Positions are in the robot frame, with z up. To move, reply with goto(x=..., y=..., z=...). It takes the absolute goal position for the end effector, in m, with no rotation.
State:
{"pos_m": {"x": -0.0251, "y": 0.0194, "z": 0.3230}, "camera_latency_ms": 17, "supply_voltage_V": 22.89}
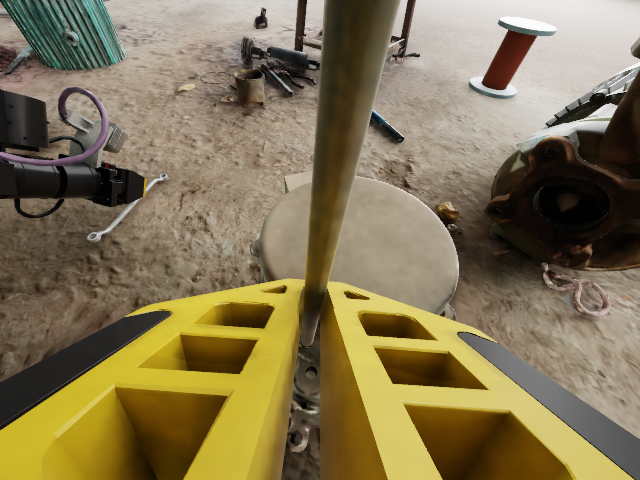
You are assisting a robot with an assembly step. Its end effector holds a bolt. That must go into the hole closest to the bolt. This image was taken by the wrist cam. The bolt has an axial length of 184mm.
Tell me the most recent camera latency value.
17 ms
